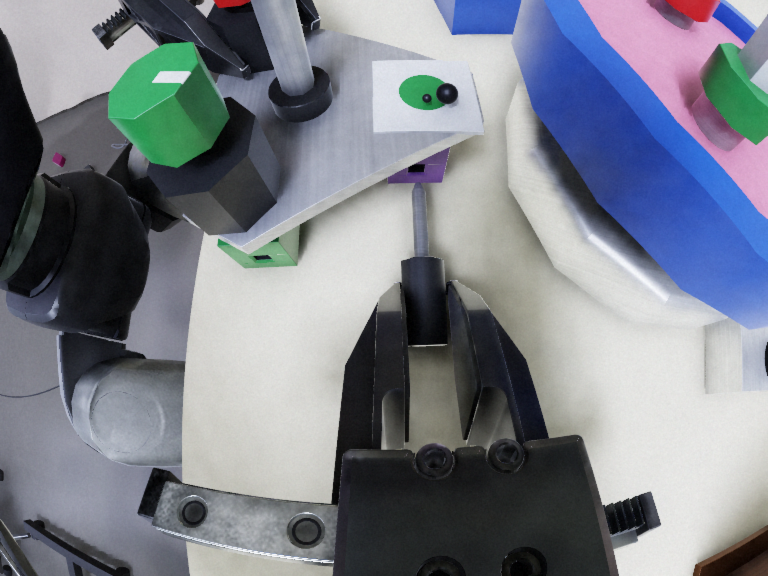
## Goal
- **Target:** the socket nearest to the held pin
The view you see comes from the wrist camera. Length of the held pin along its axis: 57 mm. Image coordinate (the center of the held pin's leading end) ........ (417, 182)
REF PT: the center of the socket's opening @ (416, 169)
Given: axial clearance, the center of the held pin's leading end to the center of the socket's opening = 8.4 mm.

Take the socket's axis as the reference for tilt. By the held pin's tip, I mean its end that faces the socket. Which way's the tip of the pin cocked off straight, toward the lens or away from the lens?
Toward

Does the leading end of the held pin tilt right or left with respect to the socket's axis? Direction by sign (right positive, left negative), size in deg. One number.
+1

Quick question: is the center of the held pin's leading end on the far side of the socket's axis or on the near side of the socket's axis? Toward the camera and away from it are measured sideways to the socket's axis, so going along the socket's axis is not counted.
Near side

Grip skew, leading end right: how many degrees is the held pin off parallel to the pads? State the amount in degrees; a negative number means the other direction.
0
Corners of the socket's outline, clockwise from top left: (408, 165), (425, 164), (424, 173), (408, 174)
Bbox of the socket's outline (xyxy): [408, 164, 425, 174]
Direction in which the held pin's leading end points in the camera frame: [-0.02, -0.98, 0.18]
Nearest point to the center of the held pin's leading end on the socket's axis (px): (417, 188)
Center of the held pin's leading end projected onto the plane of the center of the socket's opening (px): (416, 163)
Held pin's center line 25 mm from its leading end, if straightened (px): (422, 247)
